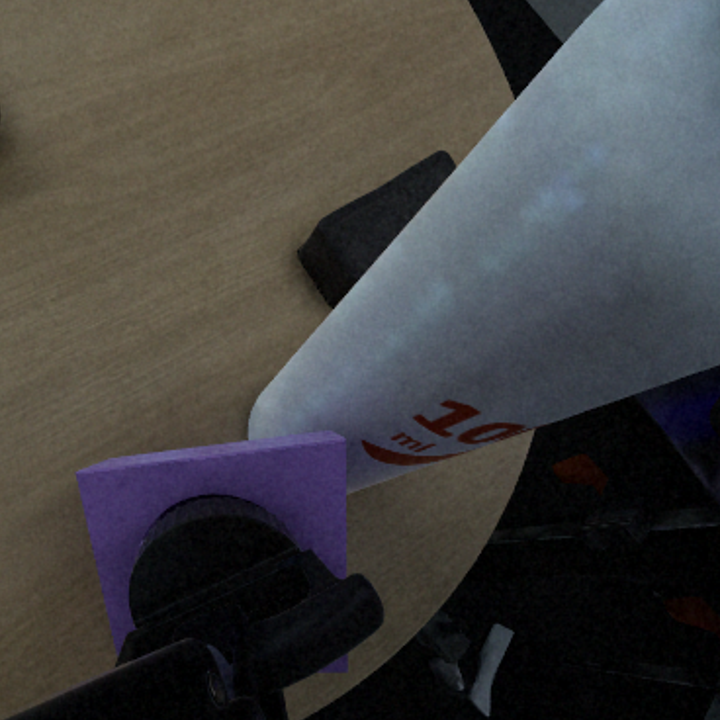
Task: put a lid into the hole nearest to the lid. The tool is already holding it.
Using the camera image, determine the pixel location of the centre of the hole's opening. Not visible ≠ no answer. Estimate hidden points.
[215, 574]

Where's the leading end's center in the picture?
[218, 576]

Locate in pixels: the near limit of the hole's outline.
[238, 496]

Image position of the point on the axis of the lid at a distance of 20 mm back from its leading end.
[219, 602]

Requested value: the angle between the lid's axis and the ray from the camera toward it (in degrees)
28°

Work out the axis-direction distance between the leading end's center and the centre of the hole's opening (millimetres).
6 mm

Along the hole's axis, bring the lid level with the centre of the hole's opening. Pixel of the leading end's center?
[219, 570]

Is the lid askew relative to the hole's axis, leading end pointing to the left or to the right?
Left

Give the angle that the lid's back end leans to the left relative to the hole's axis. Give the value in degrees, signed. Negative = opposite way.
-9

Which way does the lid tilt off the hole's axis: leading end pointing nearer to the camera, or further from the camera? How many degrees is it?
Nearer, 2°

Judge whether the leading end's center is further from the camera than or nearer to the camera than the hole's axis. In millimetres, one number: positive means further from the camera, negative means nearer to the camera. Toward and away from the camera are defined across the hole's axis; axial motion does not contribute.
-2

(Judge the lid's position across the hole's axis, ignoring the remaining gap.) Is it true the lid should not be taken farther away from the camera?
No
